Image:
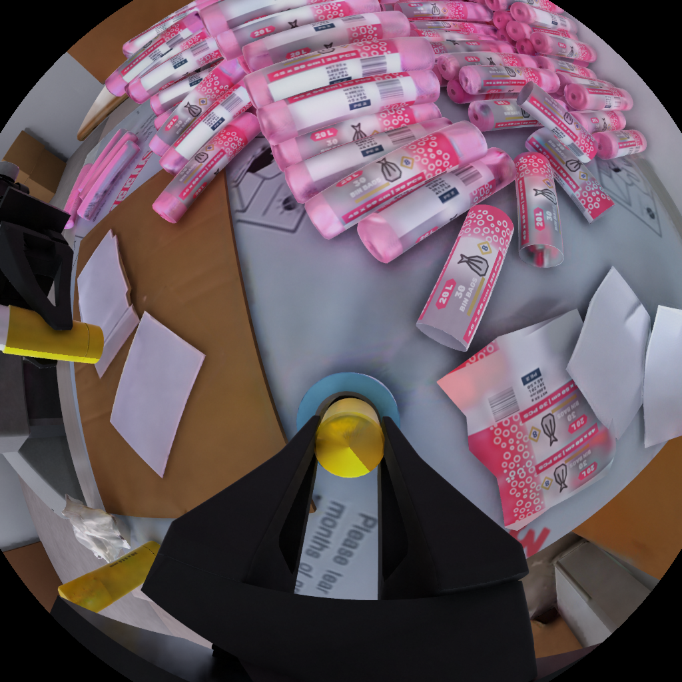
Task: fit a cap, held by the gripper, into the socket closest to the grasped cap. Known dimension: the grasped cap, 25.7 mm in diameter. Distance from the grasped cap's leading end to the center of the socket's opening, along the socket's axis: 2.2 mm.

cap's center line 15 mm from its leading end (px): (350, 435)
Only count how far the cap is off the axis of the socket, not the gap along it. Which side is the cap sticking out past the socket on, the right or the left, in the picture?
right
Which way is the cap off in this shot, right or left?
It's off to the right.
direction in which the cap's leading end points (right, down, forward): [0.05, 0.04, 1.00]
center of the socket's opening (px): (346, 424)
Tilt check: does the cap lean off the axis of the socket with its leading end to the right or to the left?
left
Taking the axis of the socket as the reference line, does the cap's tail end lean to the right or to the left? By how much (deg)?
7° right
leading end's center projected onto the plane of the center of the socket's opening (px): (351, 424)
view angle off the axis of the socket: 13°
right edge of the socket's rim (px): (377, 425)
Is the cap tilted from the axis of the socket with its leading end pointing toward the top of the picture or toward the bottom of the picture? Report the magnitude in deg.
6° up
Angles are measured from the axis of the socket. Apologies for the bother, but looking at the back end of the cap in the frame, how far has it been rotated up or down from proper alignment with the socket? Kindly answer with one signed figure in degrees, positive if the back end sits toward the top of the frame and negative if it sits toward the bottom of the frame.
-6°
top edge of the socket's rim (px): (346, 395)
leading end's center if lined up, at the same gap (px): (346, 425)
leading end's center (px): (350, 425)
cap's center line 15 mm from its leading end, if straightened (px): (345, 431)
